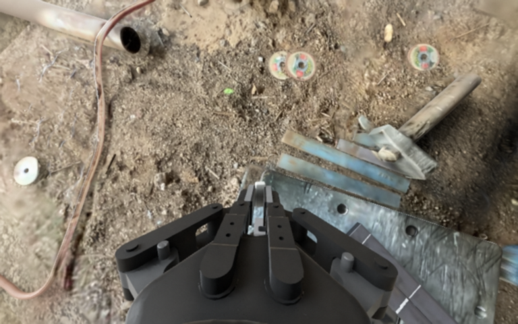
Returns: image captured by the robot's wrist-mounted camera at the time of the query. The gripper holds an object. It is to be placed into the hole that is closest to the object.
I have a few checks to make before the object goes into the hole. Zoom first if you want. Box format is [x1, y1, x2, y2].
[210, 160, 310, 260]
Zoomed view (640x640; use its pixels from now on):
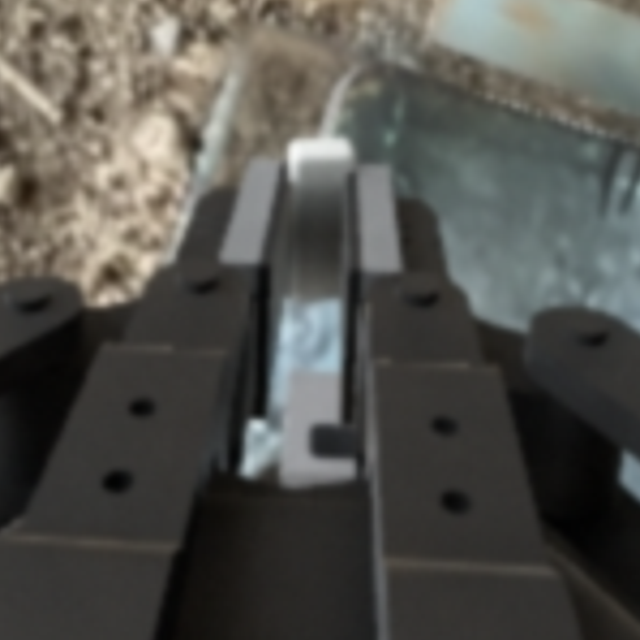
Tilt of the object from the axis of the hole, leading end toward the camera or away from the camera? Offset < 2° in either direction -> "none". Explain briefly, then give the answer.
If it were straight, the object would be seen about 51° from end-on
It's seen about 51° from end-on
Its back end leans 51 - 51 = 0°
Final answer: none
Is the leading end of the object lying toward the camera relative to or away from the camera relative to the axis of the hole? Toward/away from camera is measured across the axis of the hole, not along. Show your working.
Leading end at (316, 293), hole at (343, 442)
Gap along the axis ≈ 25.7 mm
Pushed straight in, it lands at (310, 412)
Its miss has a component of 26.5 px away from the camera
Scale that way ≈ 4.52 px/mm
Offset = 26.5 / 4.52 = 5.9 mm
Final answer: away
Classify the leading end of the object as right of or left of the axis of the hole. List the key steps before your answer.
Leading end at (316, 293), hole at (343, 442)
Gap along the axis ≈ 25.7 mm
Pushed straight in, it lands at (310, 412)
Its miss has a component of 35.1 px left
Scale that way ≈ 5.81 px/mm
Offset = 35.1 / 5.81 = 6.0 mm
Final answer: left
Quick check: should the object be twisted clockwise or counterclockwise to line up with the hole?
clockwise
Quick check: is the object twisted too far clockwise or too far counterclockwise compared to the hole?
counterclockwise
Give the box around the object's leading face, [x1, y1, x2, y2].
[285, 280, 347, 307]
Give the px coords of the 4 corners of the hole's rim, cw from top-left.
(312, 424), (375, 428), (376, 460), (310, 456)
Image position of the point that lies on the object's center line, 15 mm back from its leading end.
(319, 216)
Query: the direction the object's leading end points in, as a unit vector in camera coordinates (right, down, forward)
[-0.03, 0.92, 0.39]
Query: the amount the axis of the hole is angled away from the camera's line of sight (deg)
44°
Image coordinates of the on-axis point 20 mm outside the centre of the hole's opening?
(350, 348)
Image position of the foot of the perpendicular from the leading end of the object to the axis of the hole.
(351, 320)
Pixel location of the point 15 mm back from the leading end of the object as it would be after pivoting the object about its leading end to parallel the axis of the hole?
(319, 216)
